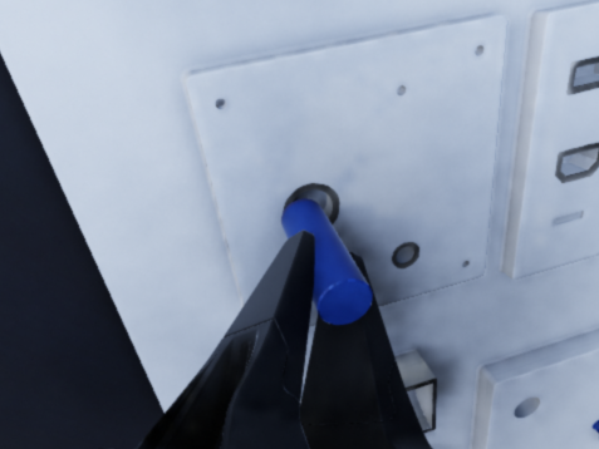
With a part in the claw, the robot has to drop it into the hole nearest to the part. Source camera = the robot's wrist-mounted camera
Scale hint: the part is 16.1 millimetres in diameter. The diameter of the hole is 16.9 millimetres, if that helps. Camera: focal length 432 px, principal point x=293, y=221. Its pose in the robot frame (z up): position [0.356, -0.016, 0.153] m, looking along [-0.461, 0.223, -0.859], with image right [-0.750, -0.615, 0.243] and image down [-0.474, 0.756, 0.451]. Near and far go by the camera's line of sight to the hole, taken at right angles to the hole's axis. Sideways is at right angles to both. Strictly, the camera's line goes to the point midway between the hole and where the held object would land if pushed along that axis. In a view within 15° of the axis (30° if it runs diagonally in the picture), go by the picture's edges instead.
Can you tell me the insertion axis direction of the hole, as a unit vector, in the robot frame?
[0.00, 0.00, -1.00]

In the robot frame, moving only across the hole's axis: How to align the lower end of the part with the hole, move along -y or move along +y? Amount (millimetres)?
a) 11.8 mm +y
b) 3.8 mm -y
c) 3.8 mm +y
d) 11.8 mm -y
b

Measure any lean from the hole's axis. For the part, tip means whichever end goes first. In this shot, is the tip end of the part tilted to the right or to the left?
It's tilted to the right.

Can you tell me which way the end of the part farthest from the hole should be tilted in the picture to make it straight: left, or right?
Right

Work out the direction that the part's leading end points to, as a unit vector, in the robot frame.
[0.01, -0.04, -1.00]

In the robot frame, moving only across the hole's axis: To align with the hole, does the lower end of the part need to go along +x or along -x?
-x

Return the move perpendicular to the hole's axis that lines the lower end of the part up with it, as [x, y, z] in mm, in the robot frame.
[-2.1, -3.8, 0.0]
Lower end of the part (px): x=302, y=217
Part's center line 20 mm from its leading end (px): x=316, y=246
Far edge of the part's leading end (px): x=311, y=232
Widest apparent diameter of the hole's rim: 46 px
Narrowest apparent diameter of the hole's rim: 39 px
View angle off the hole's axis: 31°
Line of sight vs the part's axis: 32°
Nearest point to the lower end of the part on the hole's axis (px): x=312, y=212
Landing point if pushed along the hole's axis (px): x=301, y=215
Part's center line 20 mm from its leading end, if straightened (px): x=317, y=244
